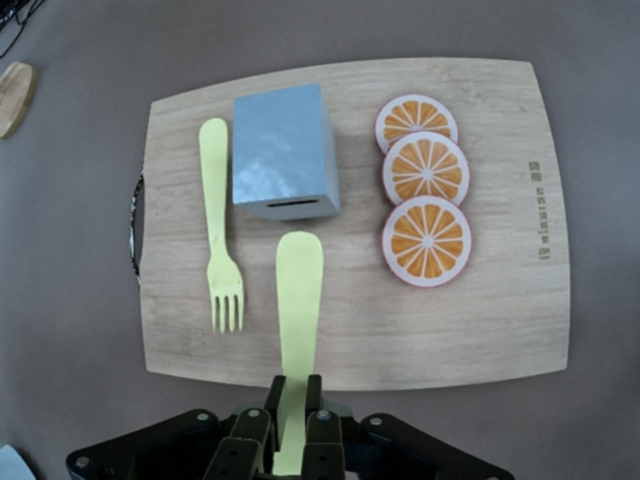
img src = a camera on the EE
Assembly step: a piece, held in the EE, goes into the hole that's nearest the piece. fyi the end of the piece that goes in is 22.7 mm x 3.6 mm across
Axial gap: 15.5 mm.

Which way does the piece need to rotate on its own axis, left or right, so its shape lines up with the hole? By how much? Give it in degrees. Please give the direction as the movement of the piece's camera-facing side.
9° left
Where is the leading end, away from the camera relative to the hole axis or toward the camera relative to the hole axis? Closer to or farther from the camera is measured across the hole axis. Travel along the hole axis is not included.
toward
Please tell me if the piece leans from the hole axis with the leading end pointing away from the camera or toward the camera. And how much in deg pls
1° toward
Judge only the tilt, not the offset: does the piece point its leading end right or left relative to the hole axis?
right
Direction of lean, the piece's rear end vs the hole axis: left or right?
left
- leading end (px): (299, 230)
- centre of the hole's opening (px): (292, 203)
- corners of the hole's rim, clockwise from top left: (265, 204), (315, 199), (318, 202), (270, 207)
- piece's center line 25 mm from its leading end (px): (299, 283)
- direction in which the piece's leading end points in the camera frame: [-0.01, -1.00, 0.09]
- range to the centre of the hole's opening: 16.6 cm
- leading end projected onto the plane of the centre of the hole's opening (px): (297, 199)
